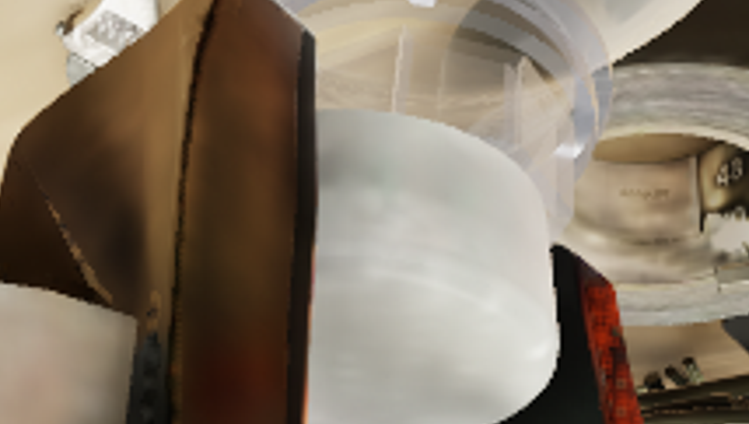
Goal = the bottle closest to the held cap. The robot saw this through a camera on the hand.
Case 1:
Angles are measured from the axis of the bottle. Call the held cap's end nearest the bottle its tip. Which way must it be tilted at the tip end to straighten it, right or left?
right

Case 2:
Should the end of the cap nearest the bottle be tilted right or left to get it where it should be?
right

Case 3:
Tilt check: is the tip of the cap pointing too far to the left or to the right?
left

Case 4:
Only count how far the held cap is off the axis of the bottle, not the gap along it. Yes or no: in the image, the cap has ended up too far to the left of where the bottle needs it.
Yes

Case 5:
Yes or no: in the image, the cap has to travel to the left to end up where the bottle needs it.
No

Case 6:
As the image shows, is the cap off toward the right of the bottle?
No
